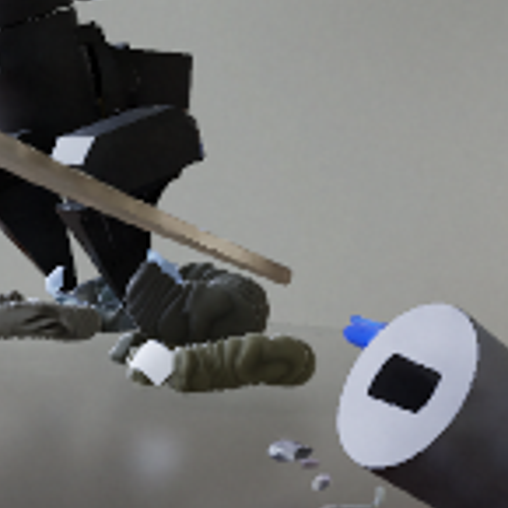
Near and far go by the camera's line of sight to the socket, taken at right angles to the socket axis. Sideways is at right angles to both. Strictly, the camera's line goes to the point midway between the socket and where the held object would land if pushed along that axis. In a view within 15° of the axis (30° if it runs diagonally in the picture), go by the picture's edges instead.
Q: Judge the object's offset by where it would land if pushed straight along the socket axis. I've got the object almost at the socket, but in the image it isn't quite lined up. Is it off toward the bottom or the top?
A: top

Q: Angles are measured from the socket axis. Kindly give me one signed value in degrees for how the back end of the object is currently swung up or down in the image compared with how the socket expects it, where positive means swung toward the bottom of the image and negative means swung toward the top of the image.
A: +8°

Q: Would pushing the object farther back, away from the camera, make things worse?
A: Yes

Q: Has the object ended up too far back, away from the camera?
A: Yes
